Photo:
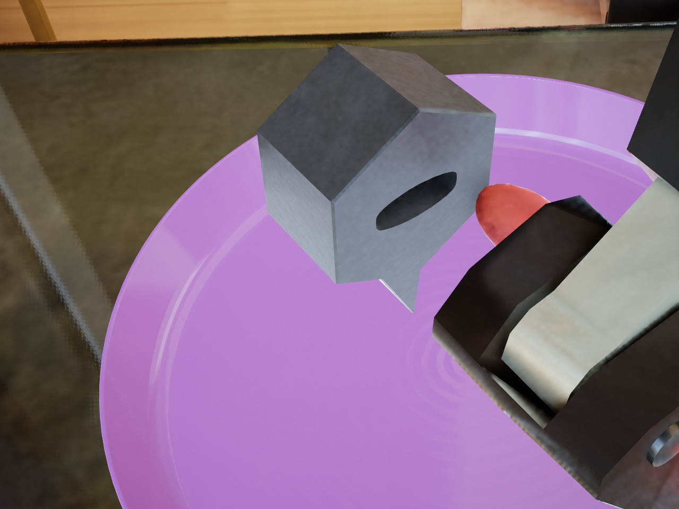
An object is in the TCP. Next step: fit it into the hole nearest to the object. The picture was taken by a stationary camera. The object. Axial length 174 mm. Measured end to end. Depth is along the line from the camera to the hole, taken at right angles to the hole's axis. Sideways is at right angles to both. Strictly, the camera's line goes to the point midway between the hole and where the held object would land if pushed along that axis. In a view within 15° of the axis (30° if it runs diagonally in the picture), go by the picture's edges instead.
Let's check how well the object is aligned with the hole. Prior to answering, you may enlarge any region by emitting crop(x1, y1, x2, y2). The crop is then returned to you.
crop(340, 50, 610, 320)
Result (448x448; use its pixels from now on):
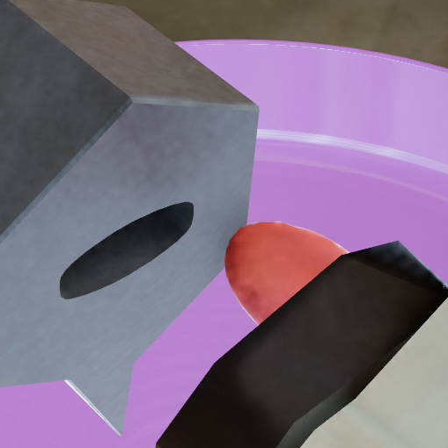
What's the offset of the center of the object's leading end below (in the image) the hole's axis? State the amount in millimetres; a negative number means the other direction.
-12.8
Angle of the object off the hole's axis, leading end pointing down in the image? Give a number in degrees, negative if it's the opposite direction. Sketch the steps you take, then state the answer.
Leading end at [240, 229]
10 mm back along its center line: [287, 273]
If it were straight, that would be at [288, 268]
The difference has a component of 4.1 px down in the image
At about 7.21 px/mm, that's 4.1 / 7.21 = 0.6 mm
Its rear end leans asin(0.6 / 10) = 3° that way, so its leading end points up in the image
So: -3
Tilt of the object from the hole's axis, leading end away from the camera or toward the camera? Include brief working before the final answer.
If it were straight, the object would be seen about 60° from end-on
It's seen about 64° from end-on
Its rear end leans 64 - 60 = 4° away from the camera, so its leading end points toward the camera
So: Toward
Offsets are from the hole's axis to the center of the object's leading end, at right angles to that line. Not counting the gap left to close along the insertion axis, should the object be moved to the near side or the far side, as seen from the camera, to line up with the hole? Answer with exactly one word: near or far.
near
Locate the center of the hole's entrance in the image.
[127, 250]
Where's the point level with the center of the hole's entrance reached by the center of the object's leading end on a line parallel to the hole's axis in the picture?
[200, 196]
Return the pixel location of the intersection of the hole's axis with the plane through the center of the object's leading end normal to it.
[166, 284]
